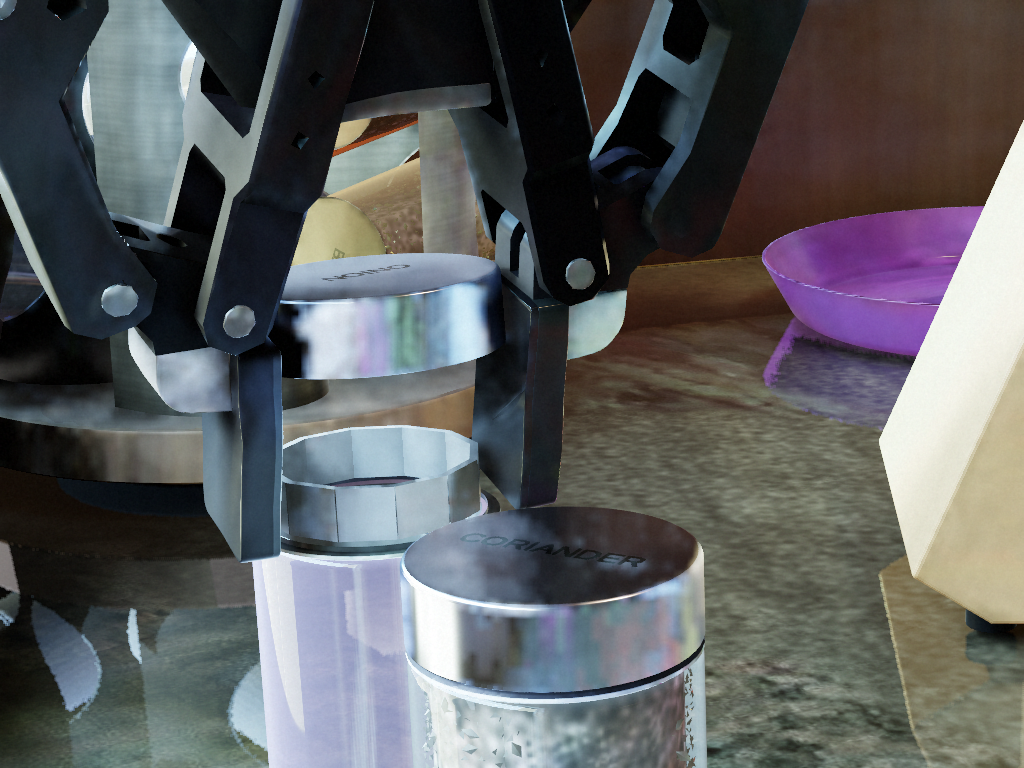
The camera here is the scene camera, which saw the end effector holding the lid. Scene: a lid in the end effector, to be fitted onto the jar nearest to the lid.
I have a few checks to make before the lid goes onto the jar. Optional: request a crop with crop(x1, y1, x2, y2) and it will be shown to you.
crop(150, 180, 570, 600)
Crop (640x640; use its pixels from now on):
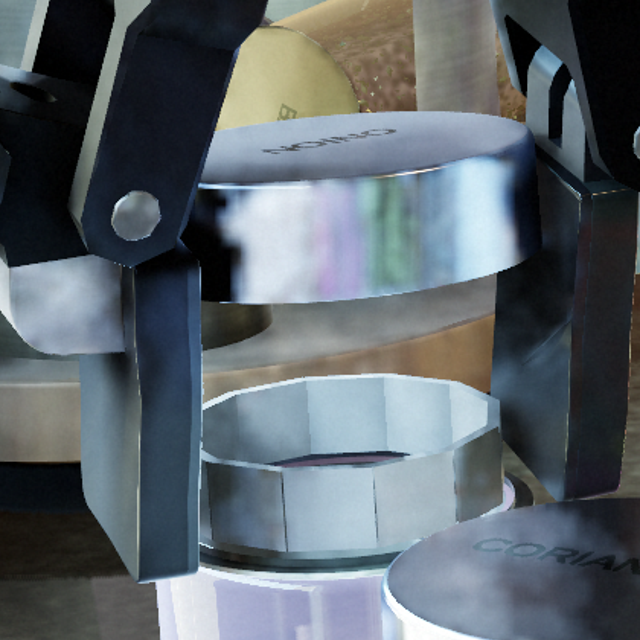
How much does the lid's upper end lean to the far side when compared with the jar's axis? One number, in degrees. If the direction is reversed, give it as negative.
2.6
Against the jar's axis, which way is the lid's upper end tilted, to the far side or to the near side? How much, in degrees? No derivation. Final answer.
Far side, 2.6 deg
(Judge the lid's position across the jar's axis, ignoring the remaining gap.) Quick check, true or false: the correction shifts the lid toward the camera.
False
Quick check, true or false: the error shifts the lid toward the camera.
True
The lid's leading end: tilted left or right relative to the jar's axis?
Right
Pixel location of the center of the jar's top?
[337, 420]
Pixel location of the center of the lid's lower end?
[341, 259]
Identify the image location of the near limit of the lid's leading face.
[344, 300]
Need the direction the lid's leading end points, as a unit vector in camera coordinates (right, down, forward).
[0.07, 0.97, 0.21]
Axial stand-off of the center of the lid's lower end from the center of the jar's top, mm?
20.7 mm
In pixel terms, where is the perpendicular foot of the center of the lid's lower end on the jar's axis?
[325, 240]
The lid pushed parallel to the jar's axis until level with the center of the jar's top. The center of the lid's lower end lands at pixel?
[353, 442]
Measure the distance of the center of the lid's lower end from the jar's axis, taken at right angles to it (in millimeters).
9.4 mm
